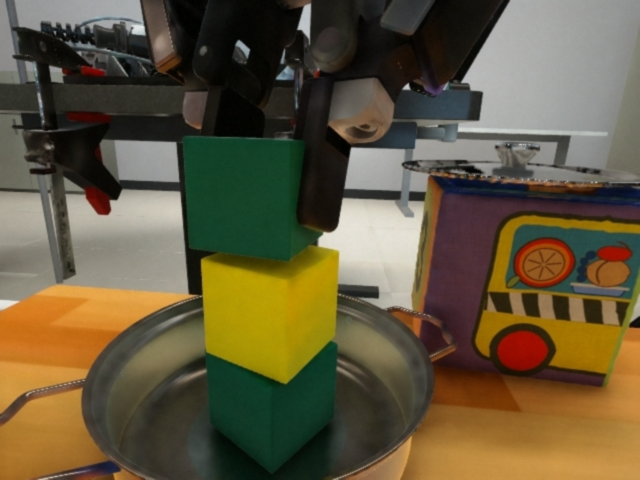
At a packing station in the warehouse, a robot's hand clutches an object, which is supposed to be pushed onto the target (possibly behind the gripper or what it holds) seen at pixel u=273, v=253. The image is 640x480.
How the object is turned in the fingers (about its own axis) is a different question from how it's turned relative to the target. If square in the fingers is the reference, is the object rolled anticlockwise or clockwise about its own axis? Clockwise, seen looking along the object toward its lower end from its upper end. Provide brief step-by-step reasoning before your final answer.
Across its lower end, its midline runs from [217, 236] to [308, 247]
Square in the fingers, that would run from [223, 234] to [304, 249]
So it's rolled about 11° anticlockwise
So: anticlockwise

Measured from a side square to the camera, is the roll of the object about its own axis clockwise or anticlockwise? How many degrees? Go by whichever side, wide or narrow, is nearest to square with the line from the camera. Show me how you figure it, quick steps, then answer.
Across its lower end, its midline runs from [217, 236] to [308, 247]
Square to the camera, that would run from [210, 242] to [311, 241]
So it's rolled about 26° clockwise
So: clockwise, 26°

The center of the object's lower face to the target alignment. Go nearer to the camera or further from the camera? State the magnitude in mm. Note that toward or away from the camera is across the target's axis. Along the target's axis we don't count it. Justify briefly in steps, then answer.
Lower end at [261, 241], target at [273, 253]
Gap along the axis ≈ 3.1 mm
Pushed straight on, it lands at [261, 251]
Its miss has a component of 2.1 px further from the camera
Scale that way ≈ 1.07 px/mm
Offset = 2.1 / 1.07 = 2.0 mm
So: nearer, 2.0 mm

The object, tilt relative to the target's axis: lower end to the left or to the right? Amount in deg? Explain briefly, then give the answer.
Lower end at [261, 241]
20 mm back along its center line: [261, 172]
If it were straight, that would be at [260, 172]
The difference has a component of 0.2 px to the right
At about 3.65 px/mm, that's 0.2 / 3.65 = 0.1 mm
Its upper end leans asin(0.1 / 20) = 0° that way
So: 0°

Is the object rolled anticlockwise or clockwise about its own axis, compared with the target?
anticlockwise
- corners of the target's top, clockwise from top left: [198, 258], [263, 235], [340, 249], [287, 280]
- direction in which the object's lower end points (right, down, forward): [-0.03, 0.96, 0.26]
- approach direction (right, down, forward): [-0.03, 0.96, 0.28]
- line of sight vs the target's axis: 72°
